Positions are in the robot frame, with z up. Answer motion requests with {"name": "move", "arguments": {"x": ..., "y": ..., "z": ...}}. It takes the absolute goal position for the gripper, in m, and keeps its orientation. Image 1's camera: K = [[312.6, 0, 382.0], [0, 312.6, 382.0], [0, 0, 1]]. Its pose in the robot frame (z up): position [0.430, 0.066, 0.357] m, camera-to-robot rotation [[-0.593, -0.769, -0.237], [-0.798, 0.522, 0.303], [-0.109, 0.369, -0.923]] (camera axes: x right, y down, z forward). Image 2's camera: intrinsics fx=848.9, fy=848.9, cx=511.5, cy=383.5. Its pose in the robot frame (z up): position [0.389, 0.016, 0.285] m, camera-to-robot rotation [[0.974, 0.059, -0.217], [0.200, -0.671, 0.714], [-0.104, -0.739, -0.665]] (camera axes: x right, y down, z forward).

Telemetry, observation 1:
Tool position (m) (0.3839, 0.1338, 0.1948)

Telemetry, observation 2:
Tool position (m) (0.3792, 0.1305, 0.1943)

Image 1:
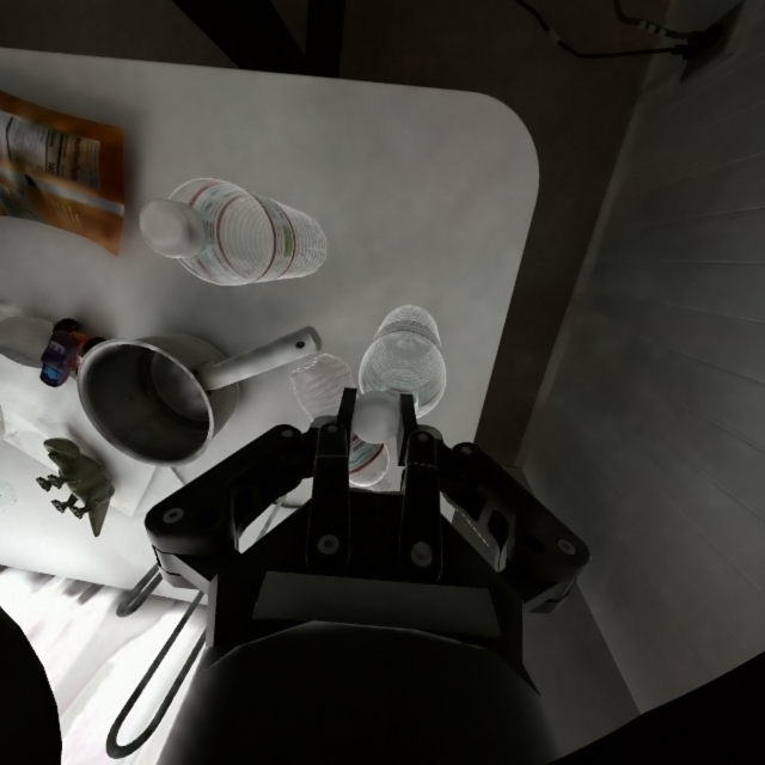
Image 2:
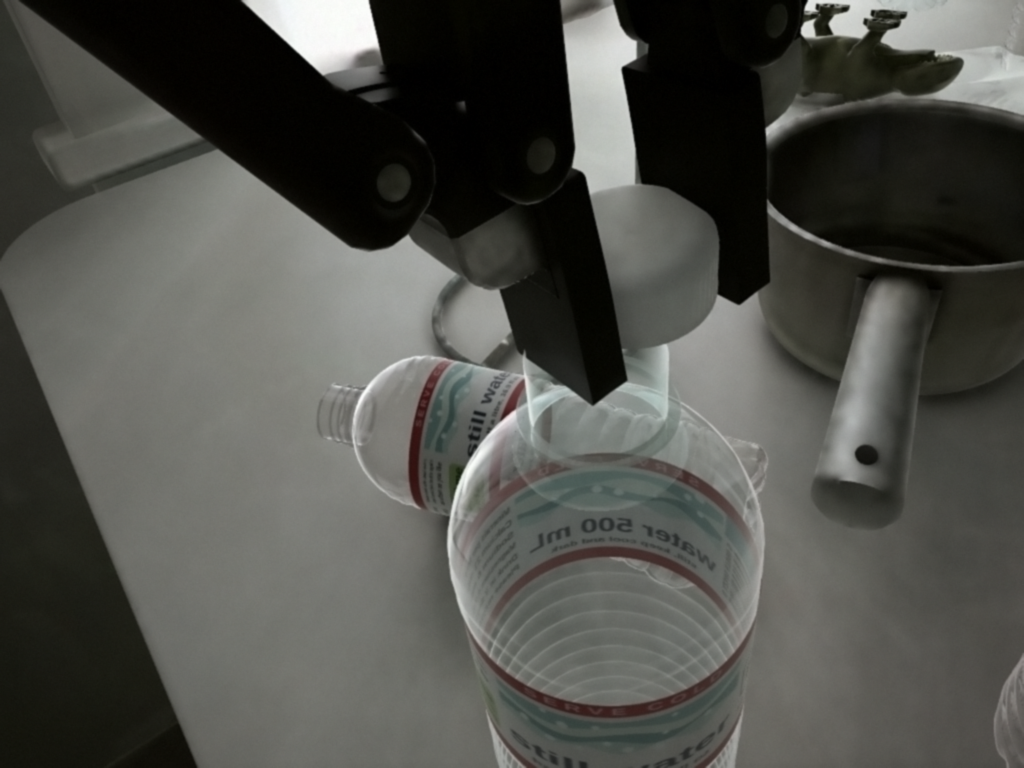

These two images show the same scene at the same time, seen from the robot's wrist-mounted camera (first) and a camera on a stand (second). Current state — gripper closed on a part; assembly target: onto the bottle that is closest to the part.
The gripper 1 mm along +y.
{"name": "move", "arguments": {"x": 0.3792, "y": 0.1315, "z": 0.1943}}
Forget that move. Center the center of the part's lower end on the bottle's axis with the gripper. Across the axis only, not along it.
{"name": "move", "arguments": {"x": 0.3740, "y": 0.1203, "z": 0.1943}}
